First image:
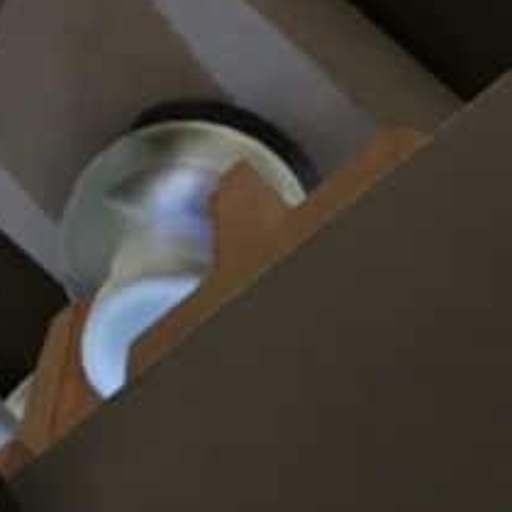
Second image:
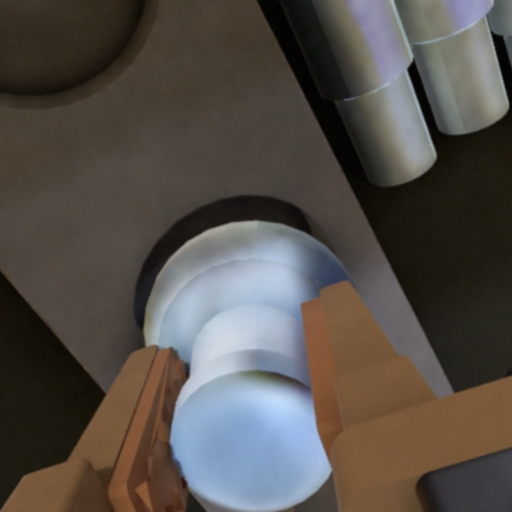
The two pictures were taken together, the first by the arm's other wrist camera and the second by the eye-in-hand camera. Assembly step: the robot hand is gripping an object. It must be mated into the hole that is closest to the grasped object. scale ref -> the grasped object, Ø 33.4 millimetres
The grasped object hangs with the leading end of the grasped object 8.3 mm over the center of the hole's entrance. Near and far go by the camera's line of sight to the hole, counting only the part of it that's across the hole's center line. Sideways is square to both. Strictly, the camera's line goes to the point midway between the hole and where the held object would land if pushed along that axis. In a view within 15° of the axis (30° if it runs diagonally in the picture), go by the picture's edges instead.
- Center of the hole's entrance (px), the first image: (207, 222)
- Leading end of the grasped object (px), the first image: (187, 243)
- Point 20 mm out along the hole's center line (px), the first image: (152, 283)
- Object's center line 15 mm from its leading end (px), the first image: (180, 288)
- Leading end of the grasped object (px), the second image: (253, 322)
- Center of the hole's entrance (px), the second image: (240, 297)
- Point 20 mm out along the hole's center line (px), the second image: (281, 356)
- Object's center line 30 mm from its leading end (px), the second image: (254, 430)
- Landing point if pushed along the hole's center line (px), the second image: (238, 299)
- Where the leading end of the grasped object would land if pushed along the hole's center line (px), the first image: (209, 219)

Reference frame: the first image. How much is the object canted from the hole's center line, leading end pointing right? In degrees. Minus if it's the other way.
-12

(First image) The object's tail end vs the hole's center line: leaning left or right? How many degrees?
Right, 12 degrees

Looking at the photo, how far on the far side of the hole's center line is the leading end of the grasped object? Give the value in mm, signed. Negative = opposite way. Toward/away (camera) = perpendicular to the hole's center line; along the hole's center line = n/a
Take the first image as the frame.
-0.5

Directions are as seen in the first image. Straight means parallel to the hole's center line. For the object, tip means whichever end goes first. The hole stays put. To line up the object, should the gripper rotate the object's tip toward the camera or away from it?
Rotate the tip 14° toward the camera.

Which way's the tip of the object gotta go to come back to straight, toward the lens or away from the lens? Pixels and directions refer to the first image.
Toward

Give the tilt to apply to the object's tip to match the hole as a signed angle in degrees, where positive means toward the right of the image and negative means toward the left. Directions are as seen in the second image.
-14°

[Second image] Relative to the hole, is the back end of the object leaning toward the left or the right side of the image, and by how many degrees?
Toward the left side, 14 degrees

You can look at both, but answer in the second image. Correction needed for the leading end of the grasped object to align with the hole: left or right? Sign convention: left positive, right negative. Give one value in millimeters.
-0.5
